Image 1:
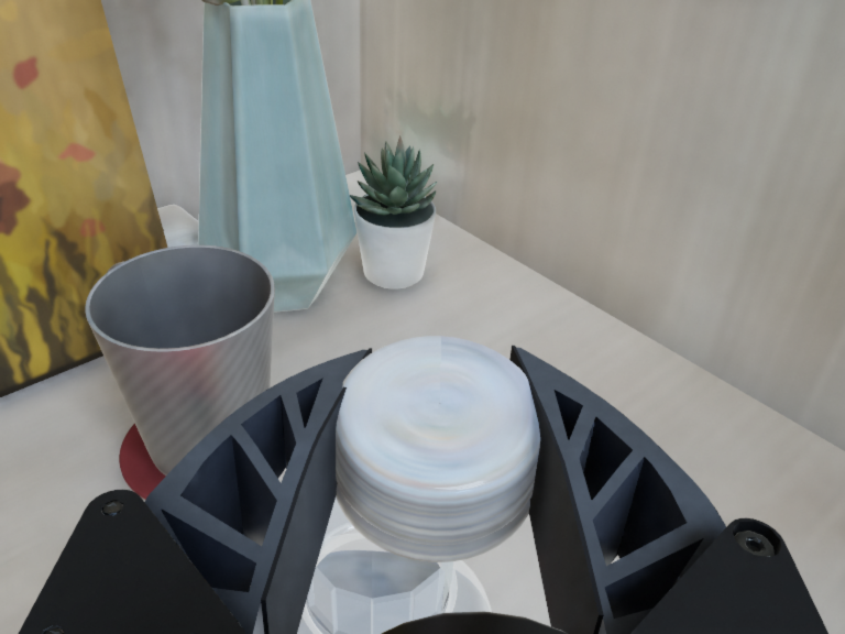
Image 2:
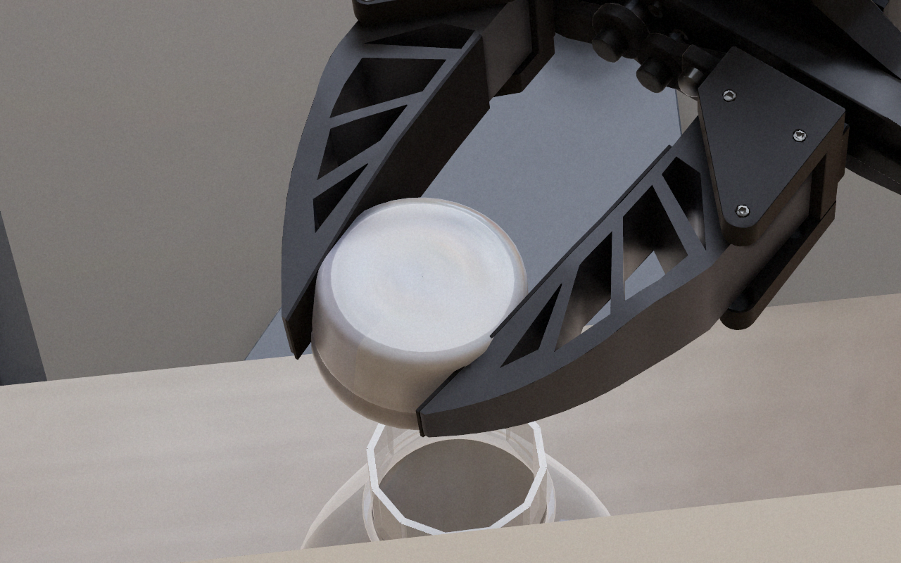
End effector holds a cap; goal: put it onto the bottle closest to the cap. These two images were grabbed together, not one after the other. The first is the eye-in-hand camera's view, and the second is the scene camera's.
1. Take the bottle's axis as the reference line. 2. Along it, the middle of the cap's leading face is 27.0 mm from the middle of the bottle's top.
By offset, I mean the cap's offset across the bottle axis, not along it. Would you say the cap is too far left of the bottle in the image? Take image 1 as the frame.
No

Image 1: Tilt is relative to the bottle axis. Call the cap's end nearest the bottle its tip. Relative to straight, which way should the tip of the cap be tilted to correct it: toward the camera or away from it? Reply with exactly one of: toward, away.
toward

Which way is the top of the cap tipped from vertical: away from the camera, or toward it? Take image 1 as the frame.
toward

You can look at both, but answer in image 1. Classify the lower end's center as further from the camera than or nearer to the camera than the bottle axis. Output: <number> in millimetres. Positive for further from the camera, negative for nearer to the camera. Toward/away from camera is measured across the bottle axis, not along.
-5

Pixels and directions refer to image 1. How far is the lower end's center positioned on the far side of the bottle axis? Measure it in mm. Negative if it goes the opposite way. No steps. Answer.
-5

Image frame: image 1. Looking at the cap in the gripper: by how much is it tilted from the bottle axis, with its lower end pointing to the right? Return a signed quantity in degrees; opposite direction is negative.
0.2
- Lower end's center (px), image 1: (434, 471)
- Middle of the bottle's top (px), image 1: (378, 534)
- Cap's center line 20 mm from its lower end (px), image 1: (439, 406)
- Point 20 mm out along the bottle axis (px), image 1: (378, 475)
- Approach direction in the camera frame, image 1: [-0.04, 0.80, 0.60]
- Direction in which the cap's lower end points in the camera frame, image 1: [-0.04, 0.74, 0.67]
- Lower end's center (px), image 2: (419, 341)
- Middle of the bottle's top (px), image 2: (457, 457)
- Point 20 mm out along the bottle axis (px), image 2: (455, 407)
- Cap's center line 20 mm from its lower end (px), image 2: (422, 278)
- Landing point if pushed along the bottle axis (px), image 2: (423, 411)
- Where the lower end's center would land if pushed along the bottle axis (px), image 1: (428, 552)
